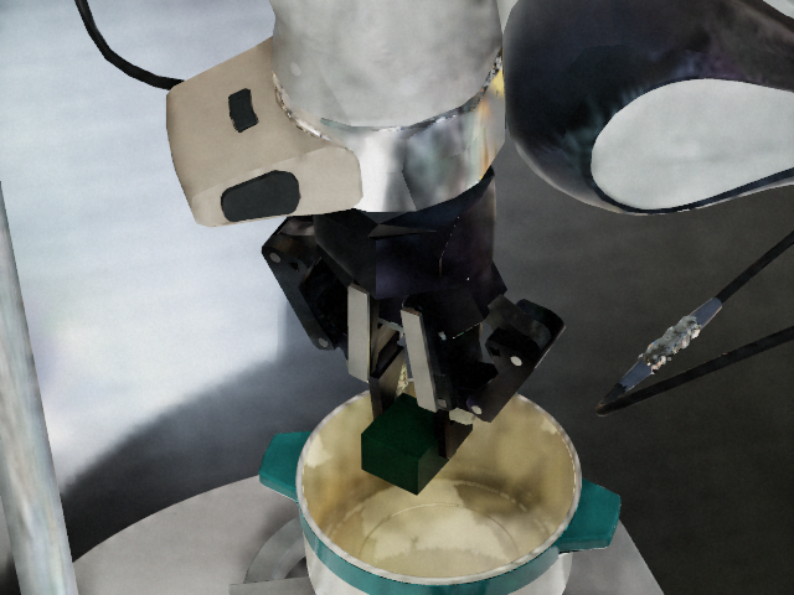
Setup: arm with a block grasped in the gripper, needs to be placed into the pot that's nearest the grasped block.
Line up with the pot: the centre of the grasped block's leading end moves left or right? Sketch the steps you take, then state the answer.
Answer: Bottom at (409, 461), pot at (438, 474)
Gap along the axis ≈ 2.4 mm
Pushed straight in, it lands at (409, 464)
Its miss has a component of 29.5 px left
Scale that way ≈ 2.27 px/mm
Offset = 29.5 / 2.27 = 13.0 mm
Final answer: Right
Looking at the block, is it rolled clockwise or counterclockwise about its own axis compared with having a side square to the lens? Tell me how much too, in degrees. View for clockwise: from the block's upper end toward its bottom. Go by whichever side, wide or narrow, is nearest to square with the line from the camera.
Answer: Clockwise, 33 deg
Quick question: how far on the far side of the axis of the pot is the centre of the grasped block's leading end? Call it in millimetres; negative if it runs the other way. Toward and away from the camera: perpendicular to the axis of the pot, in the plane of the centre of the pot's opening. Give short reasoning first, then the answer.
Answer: Bottom at (409, 461), pot at (438, 474)
Gap along the axis ≈ 2.4 mm
Pushed straight in, it lands at (409, 464)
Its miss has a component of 9.9 px to the far side
Scale that way ≈ 1.63 px/mm
Offset = 9.9 / 1.63 = 6.1 mm
Final answer: 6.1
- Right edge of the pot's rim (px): (576, 472)
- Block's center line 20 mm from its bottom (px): (409, 428)
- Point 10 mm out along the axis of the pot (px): (438, 458)
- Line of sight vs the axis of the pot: 44 deg
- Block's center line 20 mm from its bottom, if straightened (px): (408, 428)
